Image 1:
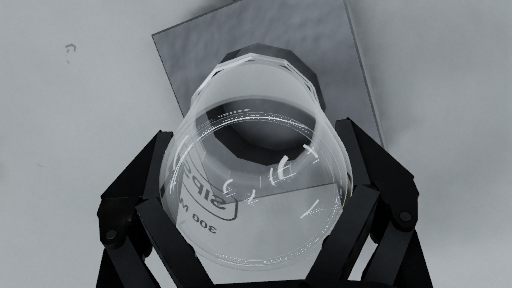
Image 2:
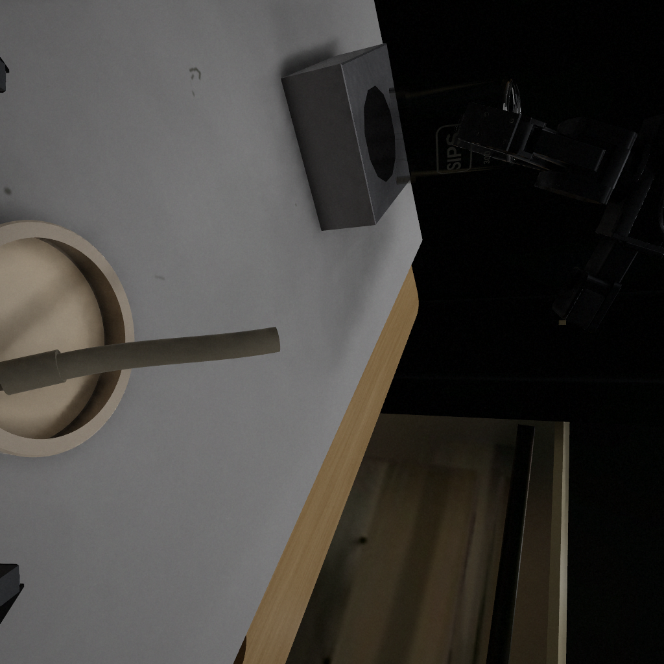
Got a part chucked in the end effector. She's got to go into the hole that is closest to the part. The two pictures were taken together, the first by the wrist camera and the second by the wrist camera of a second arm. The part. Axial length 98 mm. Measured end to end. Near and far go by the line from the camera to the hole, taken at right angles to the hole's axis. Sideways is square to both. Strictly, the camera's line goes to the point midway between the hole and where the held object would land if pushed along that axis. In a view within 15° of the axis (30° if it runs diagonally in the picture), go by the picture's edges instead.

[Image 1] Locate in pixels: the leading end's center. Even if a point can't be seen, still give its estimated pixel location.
(255, 118)

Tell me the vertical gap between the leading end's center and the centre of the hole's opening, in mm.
10.8 mm

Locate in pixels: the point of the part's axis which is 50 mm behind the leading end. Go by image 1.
(255, 148)

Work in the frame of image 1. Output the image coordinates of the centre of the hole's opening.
(262, 107)

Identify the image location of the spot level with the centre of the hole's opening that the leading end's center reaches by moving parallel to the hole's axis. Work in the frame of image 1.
(260, 113)

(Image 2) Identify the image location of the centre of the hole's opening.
(380, 134)

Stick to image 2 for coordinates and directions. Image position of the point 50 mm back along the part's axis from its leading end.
(453, 129)

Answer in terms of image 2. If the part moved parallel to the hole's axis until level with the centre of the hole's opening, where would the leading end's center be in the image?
(380, 139)

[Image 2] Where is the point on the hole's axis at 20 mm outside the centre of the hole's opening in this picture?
(403, 130)

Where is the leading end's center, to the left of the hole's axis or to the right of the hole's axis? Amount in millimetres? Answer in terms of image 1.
left, 1.1 mm

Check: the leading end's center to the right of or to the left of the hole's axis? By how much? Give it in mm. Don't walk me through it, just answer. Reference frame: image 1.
left, 1.1 mm

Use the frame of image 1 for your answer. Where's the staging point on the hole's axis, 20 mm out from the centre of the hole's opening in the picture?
(253, 116)

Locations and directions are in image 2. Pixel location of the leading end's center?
(392, 137)

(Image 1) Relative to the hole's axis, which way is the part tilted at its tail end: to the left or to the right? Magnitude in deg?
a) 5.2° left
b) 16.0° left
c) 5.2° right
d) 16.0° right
d

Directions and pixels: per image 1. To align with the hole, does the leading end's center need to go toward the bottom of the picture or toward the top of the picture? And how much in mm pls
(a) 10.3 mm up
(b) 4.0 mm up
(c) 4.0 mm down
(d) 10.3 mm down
b

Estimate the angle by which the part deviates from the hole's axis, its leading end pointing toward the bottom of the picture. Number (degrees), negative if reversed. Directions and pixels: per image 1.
-0.4

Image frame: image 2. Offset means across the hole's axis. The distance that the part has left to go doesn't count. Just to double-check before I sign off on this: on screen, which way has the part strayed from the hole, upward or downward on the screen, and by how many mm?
Downward, 3.8 mm

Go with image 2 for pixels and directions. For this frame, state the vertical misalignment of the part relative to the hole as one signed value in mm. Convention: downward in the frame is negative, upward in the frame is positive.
-3.8 mm
